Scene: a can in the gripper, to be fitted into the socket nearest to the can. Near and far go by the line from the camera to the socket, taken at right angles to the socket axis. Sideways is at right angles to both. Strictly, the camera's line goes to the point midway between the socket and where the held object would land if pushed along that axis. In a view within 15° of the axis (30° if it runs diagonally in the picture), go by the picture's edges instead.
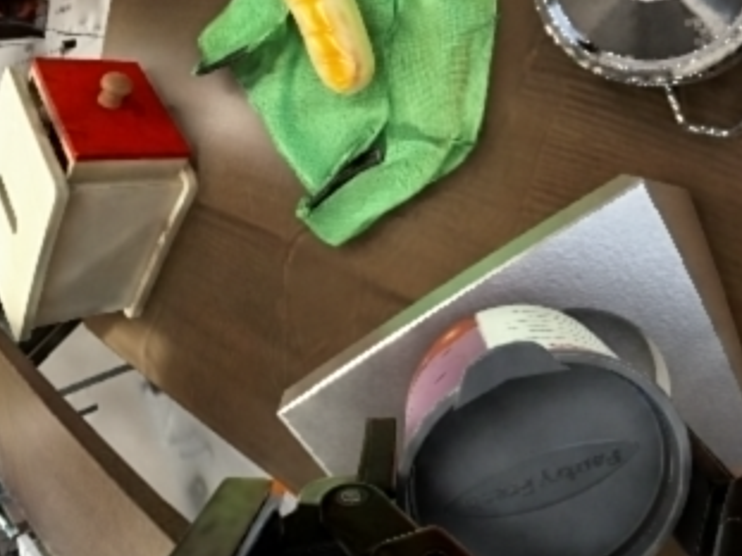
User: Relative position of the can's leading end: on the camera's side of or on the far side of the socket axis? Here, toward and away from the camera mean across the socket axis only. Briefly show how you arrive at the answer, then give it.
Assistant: Leading end at (513, 407), socket at (570, 413)
Gap along the axis ≈ 2.9 mm
Pushed straight in, it lands at (511, 403)
Its miss has a component of 36.6 px towards the camera
Scale that way ≈ 3.03 px/mm
Offset = 36.6 / 3.03 = 12.1 mm
Answer: camera's side

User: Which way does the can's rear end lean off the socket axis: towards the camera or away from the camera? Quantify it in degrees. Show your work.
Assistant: If it were straight, the can would be seen about 26° from end-on
It's seen about 25° from end-on
Its rear end leans 26 - 25 = 1° towards the camera, so its leading end points away from the camera
Answer: 1° towards

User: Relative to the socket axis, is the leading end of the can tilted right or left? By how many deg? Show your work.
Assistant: Leading end at (513, 407)
50 mm back along its center line: (547, 496)
If it were straight, that would be at (552, 498)
The difference has a component of 3.3 px left
At about 4.53 px/mm, that's 3.3 / 4.53 = 0.7 mm
Its rear end leans asin(0.7 / 50) = 1° that way, so its leading end points right
Answer: 1° right
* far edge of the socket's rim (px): (609, 493)
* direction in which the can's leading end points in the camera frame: [-0.05, -0.41, 0.91]
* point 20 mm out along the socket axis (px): (588, 443)
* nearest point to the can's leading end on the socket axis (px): (572, 417)
